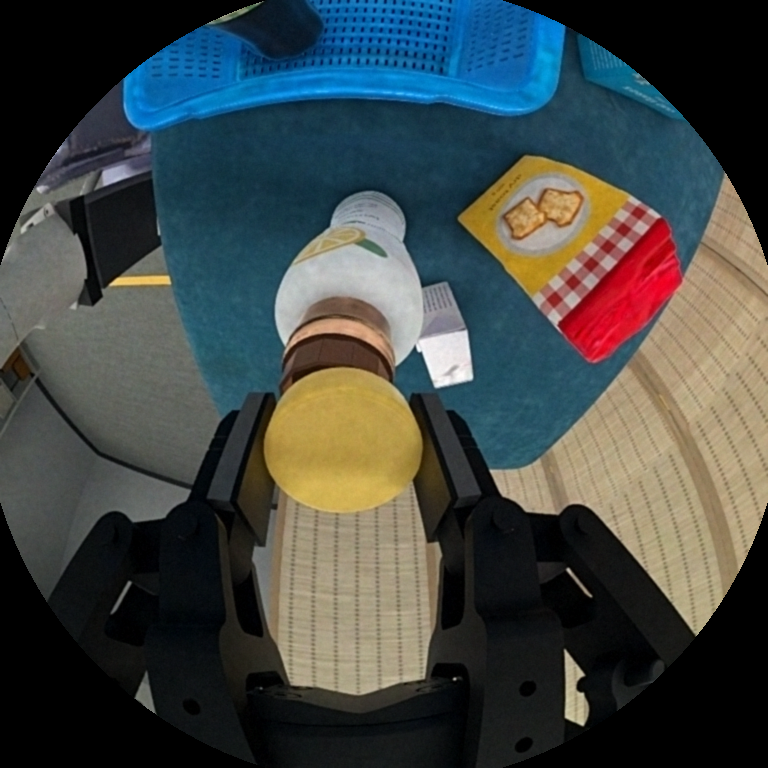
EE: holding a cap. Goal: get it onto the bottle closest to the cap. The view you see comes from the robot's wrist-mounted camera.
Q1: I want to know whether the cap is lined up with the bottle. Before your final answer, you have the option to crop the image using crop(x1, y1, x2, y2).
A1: crop(190, 290, 470, 570)
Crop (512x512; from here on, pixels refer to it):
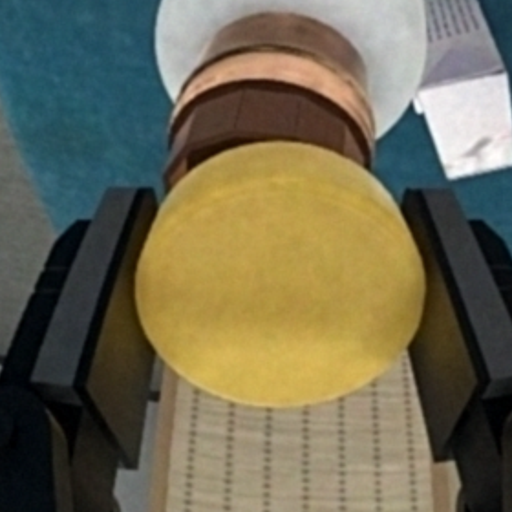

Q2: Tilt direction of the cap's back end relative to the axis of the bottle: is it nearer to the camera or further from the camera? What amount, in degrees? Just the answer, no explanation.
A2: nearer, 24.5°

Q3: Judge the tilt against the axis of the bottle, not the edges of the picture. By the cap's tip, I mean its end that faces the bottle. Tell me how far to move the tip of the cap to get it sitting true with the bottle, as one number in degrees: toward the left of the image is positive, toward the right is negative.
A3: -3.7°

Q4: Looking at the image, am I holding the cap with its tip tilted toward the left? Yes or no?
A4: Yes
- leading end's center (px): [279, 260]
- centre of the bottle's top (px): [260, 205]
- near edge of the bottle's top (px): [269, 131]
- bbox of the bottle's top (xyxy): [162, 130, 362, 261]
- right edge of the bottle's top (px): [360, 219]
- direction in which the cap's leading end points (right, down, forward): [-0.14, -0.40, 0.91]
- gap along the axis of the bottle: 11 mm
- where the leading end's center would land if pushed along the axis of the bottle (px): [285, 208]
